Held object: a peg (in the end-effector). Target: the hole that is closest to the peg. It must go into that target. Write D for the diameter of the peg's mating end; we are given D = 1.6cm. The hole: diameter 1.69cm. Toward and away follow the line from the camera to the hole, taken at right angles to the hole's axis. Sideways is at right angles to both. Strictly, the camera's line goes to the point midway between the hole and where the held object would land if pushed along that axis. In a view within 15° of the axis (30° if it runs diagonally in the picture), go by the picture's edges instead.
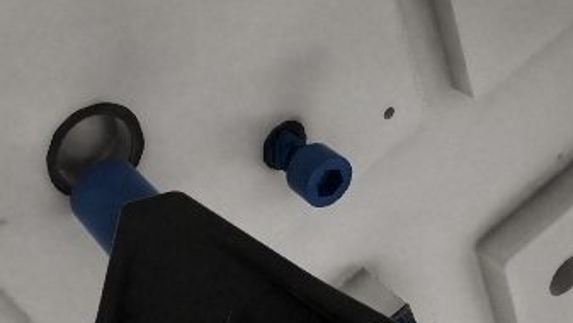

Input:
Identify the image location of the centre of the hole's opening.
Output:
[96, 152]

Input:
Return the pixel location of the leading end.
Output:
[104, 191]

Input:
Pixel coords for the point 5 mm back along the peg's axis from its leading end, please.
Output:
[115, 202]

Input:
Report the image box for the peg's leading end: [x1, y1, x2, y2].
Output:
[69, 157, 137, 223]

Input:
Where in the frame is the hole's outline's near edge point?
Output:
[72, 126]

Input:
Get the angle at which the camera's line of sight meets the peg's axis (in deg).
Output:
42

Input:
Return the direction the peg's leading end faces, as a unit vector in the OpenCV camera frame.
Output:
[-0.52, -0.50, 0.69]

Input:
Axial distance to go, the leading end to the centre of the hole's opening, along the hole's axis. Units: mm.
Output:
4 mm

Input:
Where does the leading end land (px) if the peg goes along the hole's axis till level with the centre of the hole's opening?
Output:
[96, 182]

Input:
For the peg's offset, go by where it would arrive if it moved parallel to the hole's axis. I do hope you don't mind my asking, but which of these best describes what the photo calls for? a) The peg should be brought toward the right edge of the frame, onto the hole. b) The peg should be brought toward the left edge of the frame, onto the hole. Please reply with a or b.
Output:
a

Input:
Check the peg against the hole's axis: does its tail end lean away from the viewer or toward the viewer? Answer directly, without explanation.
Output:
away

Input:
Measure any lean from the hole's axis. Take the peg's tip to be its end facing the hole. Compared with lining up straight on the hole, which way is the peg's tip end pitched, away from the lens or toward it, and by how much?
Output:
Toward the lens, 4°

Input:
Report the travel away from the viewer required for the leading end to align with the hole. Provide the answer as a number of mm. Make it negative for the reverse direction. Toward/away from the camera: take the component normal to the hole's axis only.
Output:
-6

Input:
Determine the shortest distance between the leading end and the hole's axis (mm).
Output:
7
